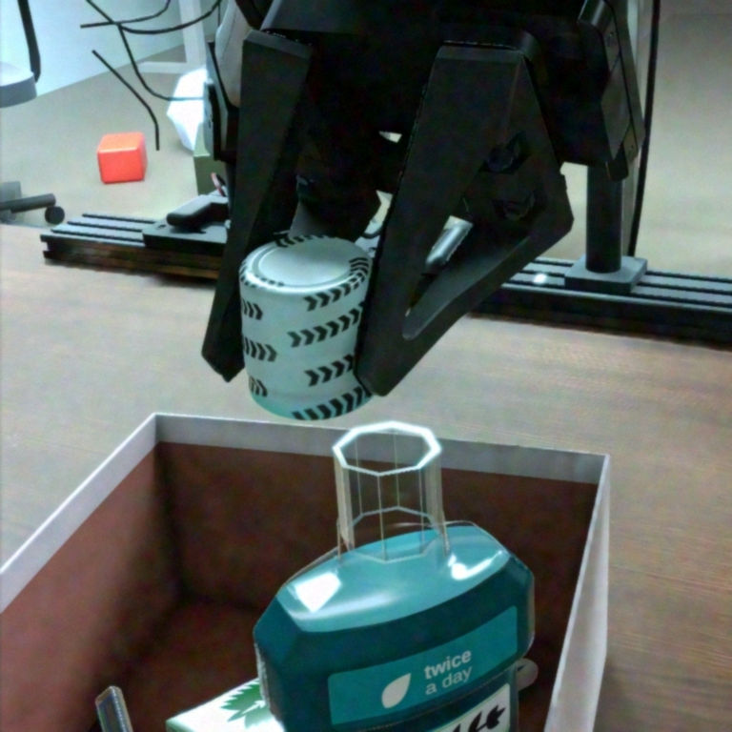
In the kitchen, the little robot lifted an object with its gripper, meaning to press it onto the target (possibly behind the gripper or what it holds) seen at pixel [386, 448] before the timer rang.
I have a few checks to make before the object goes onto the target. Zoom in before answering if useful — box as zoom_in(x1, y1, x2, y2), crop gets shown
zoom_in(140, 170, 510, 540)
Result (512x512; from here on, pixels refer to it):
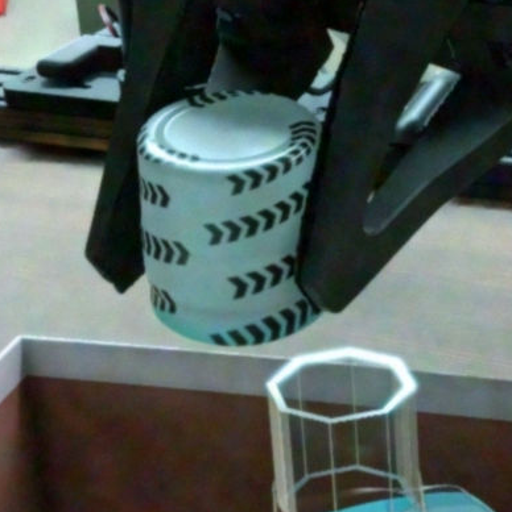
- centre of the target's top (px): (340, 384)
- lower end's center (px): (242, 297)
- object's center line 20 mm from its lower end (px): (235, 200)
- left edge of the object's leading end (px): (150, 303)
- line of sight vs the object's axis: 57 degrees
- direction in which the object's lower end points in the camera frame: [0.04, 0.84, 0.53]
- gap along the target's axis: 0.0165 m
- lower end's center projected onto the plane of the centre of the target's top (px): (250, 379)
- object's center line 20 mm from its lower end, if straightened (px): (233, 193)

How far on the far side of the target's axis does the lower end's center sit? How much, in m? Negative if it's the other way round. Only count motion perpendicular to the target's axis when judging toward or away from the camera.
0.0048

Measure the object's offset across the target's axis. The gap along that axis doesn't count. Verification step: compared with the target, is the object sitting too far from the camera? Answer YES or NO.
YES

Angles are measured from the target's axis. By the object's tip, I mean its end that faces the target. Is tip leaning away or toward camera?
away

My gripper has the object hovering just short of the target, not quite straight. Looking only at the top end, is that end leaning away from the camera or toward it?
Toward the camera.

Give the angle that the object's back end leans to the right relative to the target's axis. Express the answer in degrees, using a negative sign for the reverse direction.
1
